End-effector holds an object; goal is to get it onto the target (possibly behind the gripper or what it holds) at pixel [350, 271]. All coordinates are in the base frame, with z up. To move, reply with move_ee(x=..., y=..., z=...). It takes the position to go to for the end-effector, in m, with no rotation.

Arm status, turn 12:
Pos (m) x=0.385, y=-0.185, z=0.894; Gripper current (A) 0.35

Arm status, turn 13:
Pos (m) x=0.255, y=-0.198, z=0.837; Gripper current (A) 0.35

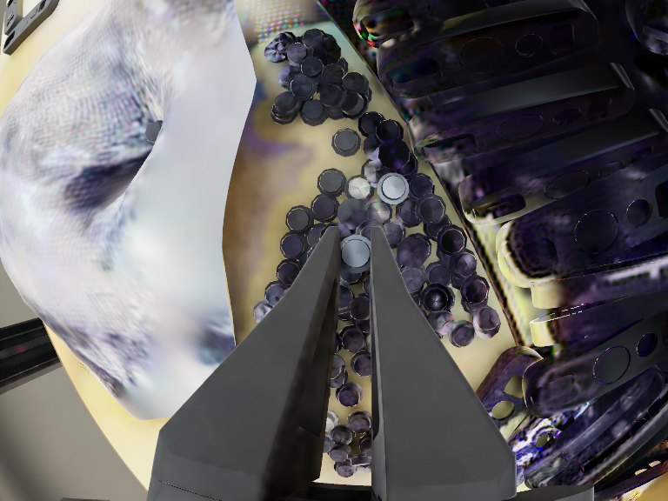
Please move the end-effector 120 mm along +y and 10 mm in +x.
move_ee(x=0.265, y=-0.078, z=0.837)

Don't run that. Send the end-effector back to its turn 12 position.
move_ee(x=0.385, y=-0.185, z=0.894)
